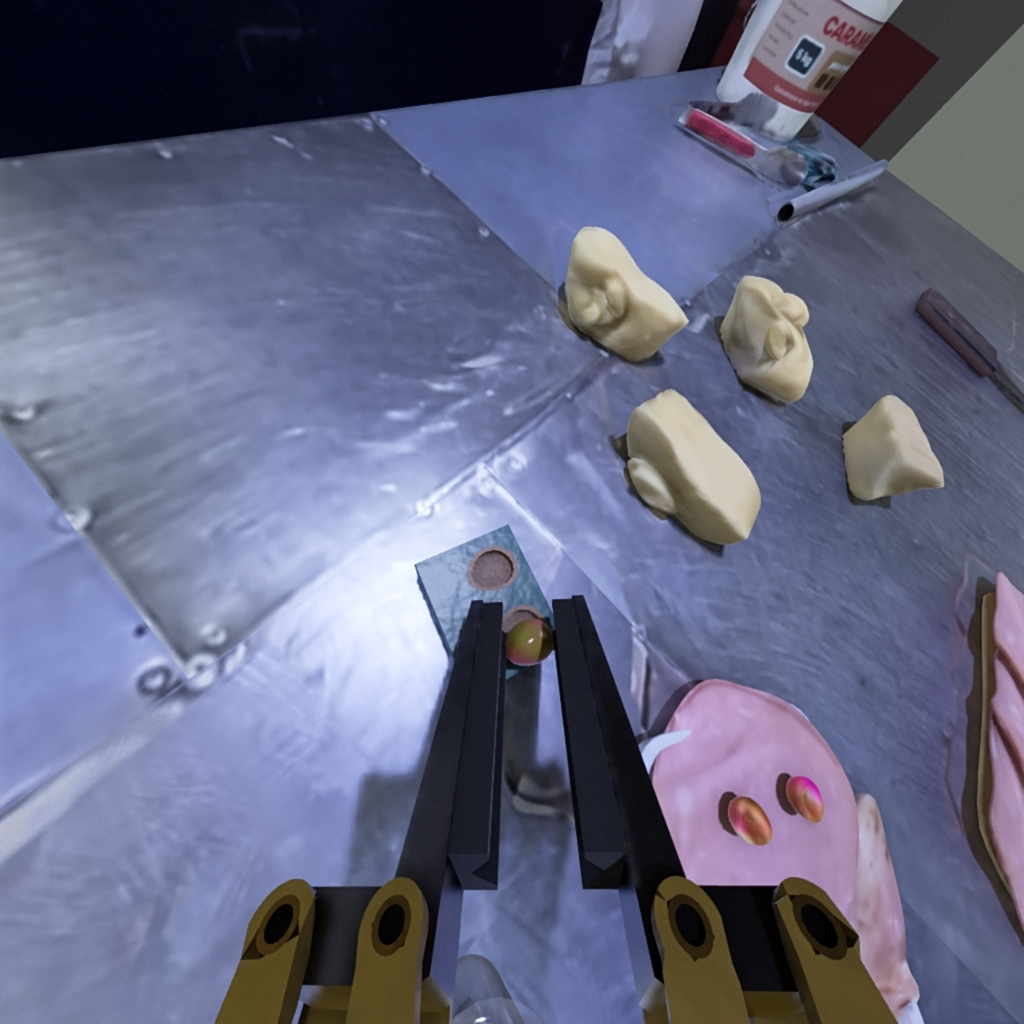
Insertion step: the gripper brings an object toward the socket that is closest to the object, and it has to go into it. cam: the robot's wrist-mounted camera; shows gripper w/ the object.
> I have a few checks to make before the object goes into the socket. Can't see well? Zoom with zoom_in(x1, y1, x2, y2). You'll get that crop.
zoom_in(460, 580, 580, 700)
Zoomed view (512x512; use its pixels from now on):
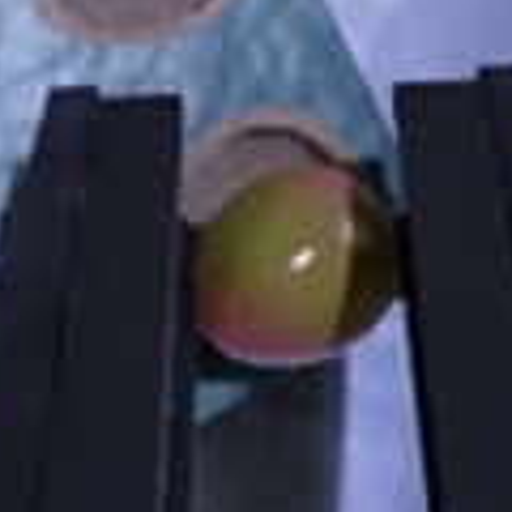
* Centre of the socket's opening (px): (263, 219)
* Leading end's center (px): (290, 272)
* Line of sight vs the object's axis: 17°
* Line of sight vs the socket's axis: 15°
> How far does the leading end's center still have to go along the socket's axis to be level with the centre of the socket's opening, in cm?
Can't tell exactly when looking along the axis: roughly 1.60 to 3.30 cm. A look from the side would help.
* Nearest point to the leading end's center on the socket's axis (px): (332, 220)
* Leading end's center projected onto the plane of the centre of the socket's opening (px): (227, 262)
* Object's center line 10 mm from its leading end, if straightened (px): (322, 277)
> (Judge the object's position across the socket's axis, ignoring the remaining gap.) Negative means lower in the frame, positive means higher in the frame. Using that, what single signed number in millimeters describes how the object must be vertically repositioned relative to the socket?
+4.5 mm
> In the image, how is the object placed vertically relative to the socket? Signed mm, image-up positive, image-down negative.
-4.5 mm
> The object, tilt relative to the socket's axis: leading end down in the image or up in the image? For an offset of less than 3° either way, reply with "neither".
Down
